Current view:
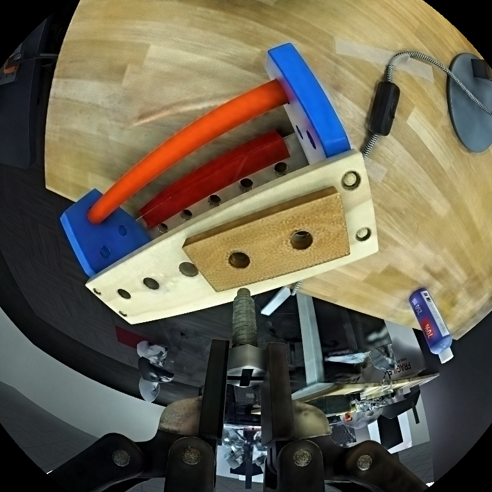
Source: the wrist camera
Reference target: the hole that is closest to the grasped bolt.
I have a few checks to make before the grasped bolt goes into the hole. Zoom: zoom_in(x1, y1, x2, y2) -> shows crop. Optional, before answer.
zoom_in(150, 230, 310, 390)
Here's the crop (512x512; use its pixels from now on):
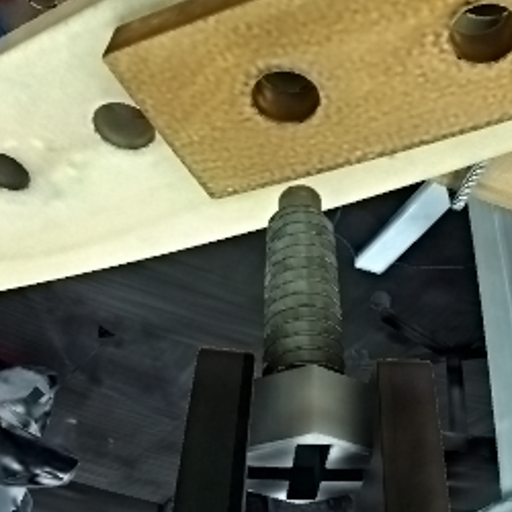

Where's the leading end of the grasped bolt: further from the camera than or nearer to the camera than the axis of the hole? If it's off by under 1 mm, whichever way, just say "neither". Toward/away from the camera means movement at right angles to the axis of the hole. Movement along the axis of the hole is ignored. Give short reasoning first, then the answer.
Leading end at (299, 199), hole at (285, 99)
Gap along the axis ≈ 14.4 mm
Pushed straight in, it lands at (304, 140)
Its miss has a component of 39.1 px further from the camera
Scale that way ≈ 3.96 px/mm
Offset = 39.1 / 3.96 = 9.9 mm
=> Further

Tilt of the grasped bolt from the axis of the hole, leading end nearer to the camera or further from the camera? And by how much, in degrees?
10° further

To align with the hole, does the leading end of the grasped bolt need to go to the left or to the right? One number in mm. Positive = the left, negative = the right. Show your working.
Leading end at (299, 199), hole at (285, 99)
Gap along the axis ≈ 14.4 mm
Pushed straight in, it lands at (304, 140)
Its miss has a component of 22.3 px to the right
Scale that way ≈ 5.5 px/mm
Offset = 22.3 / 5.5 = 4.1 mm
=> +4.1

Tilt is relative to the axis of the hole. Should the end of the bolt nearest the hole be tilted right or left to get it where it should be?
right

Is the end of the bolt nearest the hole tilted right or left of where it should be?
left
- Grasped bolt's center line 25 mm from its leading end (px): (302, 311)
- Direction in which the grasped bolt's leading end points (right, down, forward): [-0.02, -0.47, 0.88]
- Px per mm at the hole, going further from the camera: 4.2
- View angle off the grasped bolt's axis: 41°
